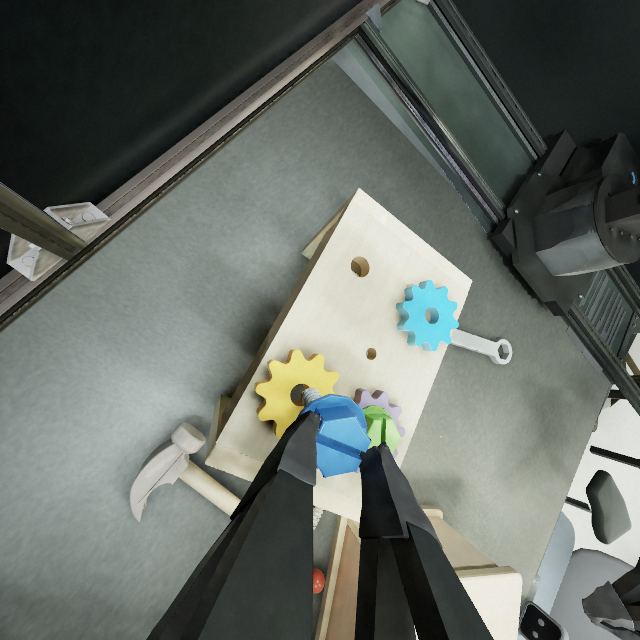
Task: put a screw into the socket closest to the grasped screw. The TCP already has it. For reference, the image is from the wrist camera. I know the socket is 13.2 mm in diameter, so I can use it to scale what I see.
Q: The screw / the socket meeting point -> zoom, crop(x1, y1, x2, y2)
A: crop(260, 360, 360, 460)
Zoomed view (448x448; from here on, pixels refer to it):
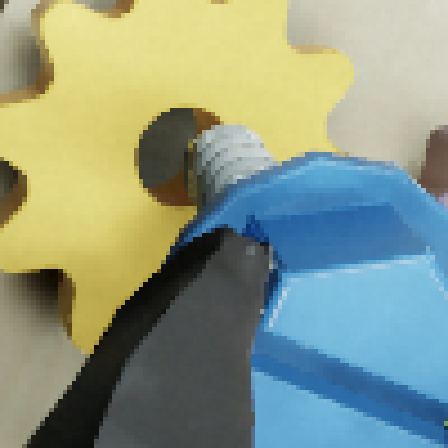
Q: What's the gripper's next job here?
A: Tilt the screw's rear end 5 deg to the right and 8 deg toward the top of the picture, pivoting on its leading end. Move the screw 0.0047 m to the left and 0.0010 m toward the top of the picture. Then slide it straight in.
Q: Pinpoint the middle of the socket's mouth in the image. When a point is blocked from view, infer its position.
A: (184, 156)
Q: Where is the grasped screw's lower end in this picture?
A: (221, 163)
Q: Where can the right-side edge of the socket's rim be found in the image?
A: (231, 152)
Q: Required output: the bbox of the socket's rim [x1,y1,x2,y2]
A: [136, 106, 230, 206]
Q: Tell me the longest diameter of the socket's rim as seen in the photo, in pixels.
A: 103
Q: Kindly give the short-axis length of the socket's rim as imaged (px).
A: 93
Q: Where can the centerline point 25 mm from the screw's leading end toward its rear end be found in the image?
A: (268, 241)
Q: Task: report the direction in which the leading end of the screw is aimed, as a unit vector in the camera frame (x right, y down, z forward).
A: [-0.26, -0.08, 0.96]
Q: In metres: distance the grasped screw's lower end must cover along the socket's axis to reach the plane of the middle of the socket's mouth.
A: 0.0016 m
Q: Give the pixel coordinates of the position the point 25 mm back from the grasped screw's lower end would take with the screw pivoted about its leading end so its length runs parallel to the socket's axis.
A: (288, 208)
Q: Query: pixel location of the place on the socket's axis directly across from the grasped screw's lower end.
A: (187, 158)
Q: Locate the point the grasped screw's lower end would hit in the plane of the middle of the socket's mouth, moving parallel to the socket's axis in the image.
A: (217, 161)
